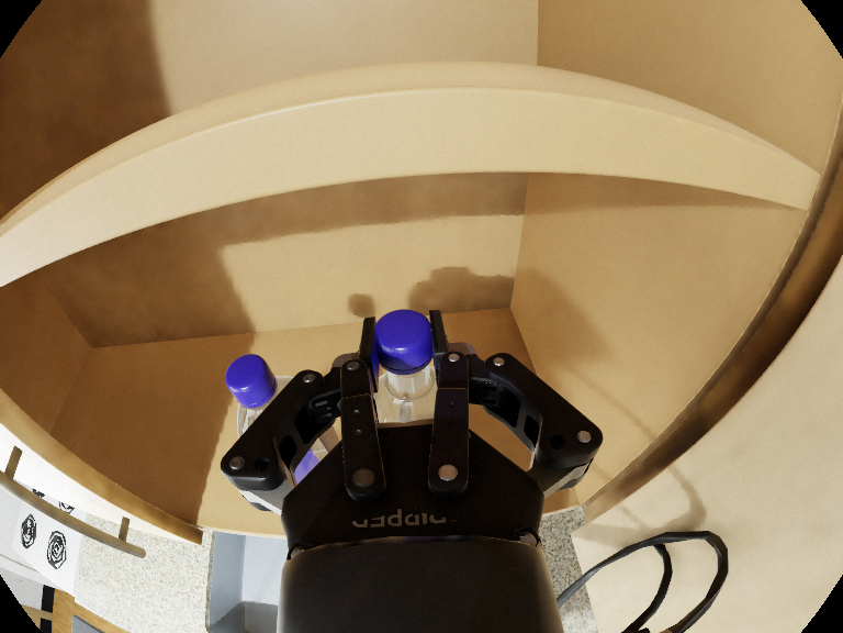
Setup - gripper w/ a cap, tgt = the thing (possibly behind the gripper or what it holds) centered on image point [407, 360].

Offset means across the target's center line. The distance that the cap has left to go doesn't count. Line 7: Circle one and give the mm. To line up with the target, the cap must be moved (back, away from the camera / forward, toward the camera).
Back, away from the camera, 5 mm
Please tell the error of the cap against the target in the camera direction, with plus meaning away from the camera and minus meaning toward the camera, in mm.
-5 mm
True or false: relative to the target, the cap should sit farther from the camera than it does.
True
